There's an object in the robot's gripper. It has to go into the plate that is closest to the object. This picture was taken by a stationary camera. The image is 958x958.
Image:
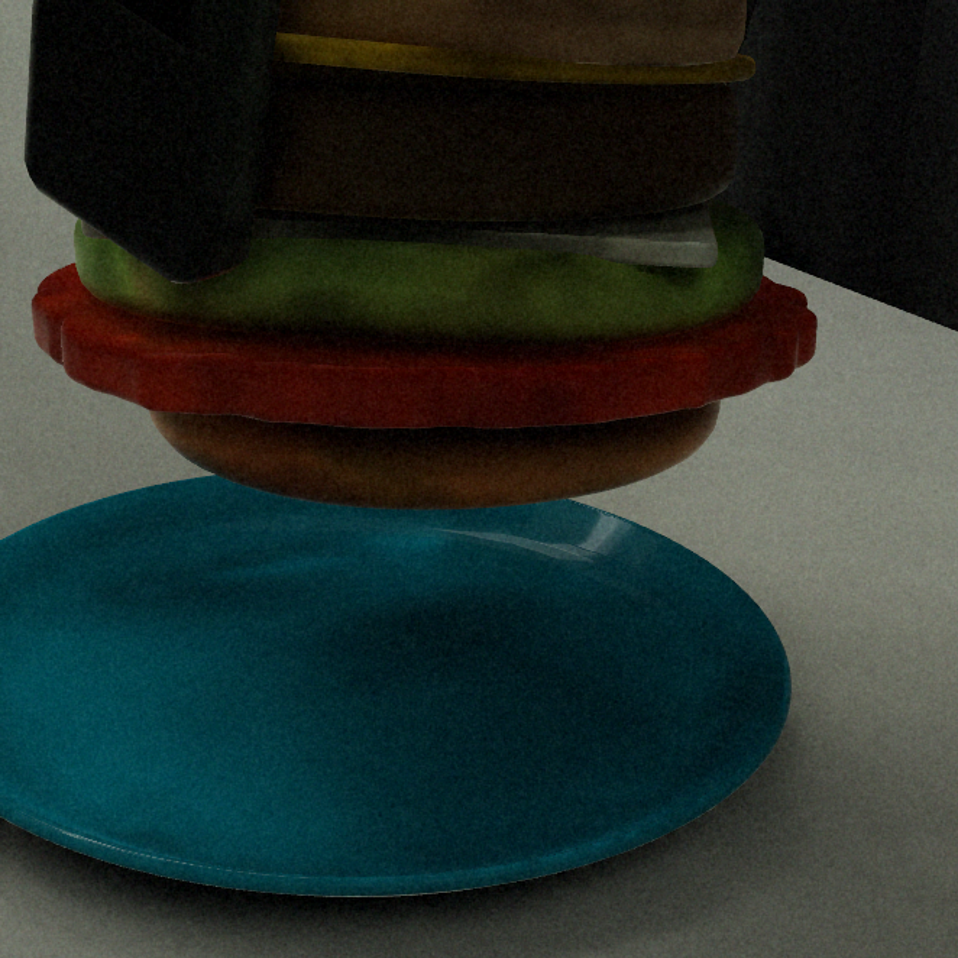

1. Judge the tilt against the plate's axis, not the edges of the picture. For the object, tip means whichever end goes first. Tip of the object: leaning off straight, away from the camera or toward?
Toward
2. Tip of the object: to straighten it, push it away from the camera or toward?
Away
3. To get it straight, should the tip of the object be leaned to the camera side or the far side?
Lean it 4° to the far side.
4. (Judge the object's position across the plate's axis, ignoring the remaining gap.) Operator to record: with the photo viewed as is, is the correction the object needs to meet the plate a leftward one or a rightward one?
Leftward
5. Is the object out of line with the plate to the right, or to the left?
right
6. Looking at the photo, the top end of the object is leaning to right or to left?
left
